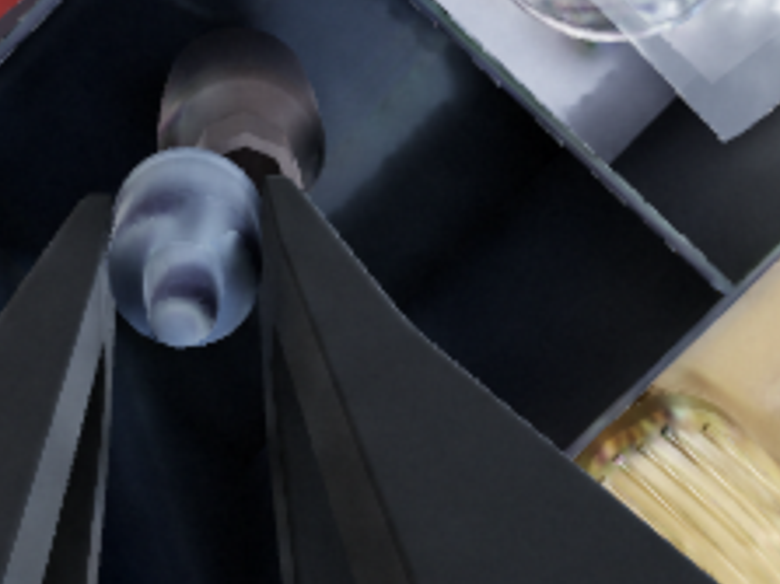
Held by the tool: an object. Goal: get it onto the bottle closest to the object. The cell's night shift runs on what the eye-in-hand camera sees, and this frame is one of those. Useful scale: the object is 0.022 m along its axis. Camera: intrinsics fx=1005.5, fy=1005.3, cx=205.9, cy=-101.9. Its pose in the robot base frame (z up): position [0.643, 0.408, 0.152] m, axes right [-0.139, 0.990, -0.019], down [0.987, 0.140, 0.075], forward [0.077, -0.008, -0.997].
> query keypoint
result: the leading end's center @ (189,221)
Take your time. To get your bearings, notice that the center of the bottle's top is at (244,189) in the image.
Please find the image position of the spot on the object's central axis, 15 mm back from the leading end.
(185,283)
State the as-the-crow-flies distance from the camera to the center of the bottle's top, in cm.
11.7 cm
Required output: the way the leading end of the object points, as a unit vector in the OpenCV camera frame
[0.01, -0.07, 1.00]
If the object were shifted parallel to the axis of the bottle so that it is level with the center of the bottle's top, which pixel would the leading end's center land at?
(190,213)
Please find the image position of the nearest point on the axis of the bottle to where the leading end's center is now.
(244,196)
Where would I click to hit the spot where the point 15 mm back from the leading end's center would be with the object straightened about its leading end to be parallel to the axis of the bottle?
(183,283)
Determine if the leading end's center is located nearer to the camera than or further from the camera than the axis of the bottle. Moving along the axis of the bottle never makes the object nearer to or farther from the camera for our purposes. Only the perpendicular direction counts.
Further
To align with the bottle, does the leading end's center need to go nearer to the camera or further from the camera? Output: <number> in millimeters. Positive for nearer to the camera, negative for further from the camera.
2.9
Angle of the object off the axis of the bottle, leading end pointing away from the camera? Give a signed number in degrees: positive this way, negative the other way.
0
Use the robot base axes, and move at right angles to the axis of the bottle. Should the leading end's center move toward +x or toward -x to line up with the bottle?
-x
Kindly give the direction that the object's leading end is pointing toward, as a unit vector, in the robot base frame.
[0.00, -0.01, -1.00]
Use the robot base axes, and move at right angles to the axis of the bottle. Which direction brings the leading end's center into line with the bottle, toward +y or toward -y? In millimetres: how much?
+y, 5.6 mm
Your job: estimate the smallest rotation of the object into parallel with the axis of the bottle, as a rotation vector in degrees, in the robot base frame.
[1, 0, 0]
